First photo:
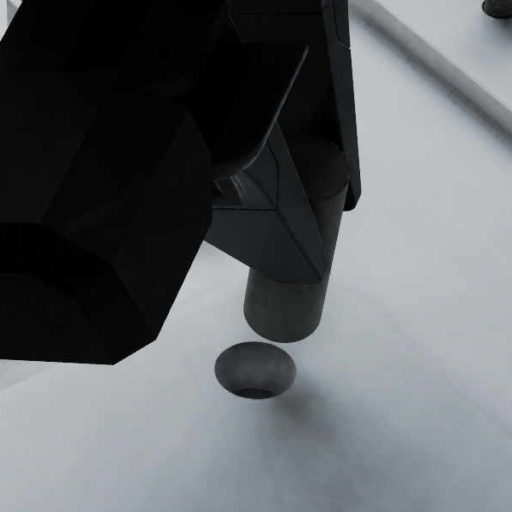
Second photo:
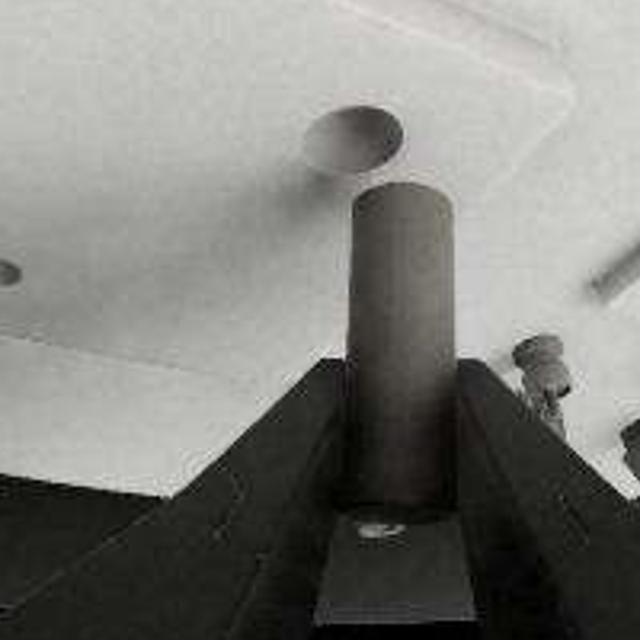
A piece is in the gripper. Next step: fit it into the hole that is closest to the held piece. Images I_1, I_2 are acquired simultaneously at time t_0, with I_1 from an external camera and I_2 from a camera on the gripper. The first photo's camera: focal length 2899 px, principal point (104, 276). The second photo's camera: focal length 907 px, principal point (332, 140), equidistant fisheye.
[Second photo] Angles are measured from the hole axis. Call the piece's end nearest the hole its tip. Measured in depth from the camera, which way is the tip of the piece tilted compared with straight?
Toward the camera

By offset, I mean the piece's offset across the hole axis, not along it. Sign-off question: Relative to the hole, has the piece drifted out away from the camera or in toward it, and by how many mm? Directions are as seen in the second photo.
Out away from the camera, 3.8 mm

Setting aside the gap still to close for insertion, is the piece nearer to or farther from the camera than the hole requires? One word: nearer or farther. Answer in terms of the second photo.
farther

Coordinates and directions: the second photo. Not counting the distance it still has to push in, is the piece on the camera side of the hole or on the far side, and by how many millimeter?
On the far side, 3.8 mm.

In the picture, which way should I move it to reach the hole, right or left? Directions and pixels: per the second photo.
left

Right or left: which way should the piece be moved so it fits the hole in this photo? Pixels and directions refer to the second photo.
left

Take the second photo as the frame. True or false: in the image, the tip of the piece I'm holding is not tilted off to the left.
True

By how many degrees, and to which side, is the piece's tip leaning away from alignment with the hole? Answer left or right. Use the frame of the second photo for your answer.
11.3 degrees, right

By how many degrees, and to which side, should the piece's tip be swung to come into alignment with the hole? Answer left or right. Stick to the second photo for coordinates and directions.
11.3 degrees, left
